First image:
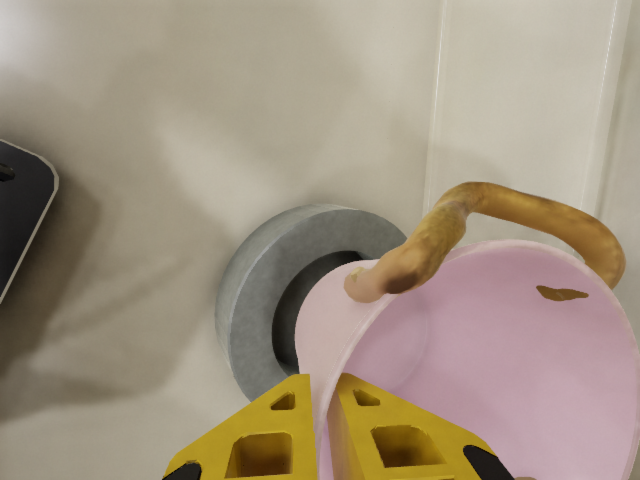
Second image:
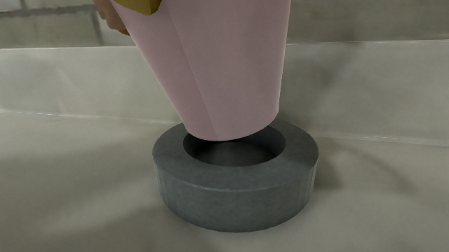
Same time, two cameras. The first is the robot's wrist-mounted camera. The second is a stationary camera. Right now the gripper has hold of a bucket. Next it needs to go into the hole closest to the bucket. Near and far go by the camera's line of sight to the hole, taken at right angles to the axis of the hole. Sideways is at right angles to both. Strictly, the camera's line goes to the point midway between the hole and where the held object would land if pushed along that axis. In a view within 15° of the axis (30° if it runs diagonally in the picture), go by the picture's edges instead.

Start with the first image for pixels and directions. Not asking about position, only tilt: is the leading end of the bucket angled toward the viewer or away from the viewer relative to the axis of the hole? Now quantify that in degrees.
14 degrees away
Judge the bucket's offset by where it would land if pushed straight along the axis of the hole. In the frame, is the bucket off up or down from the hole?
up
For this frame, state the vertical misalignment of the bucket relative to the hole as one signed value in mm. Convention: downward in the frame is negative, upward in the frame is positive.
+3 mm
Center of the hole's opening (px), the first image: (340, 321)
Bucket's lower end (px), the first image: (364, 330)
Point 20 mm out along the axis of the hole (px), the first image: (360, 336)
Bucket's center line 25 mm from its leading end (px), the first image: (386, 348)
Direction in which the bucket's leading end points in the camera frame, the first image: [-0.27, -0.06, 0.96]
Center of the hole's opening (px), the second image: (233, 138)
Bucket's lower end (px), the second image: (230, 112)
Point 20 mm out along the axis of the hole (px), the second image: (233, 113)
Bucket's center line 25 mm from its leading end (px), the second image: (223, 81)
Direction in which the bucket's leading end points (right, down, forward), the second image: [0.20, 0.83, 0.52]
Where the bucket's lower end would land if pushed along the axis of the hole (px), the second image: (230, 136)
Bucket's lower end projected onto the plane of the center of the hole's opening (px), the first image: (343, 315)
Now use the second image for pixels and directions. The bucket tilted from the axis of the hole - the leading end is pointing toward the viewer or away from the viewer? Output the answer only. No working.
Away
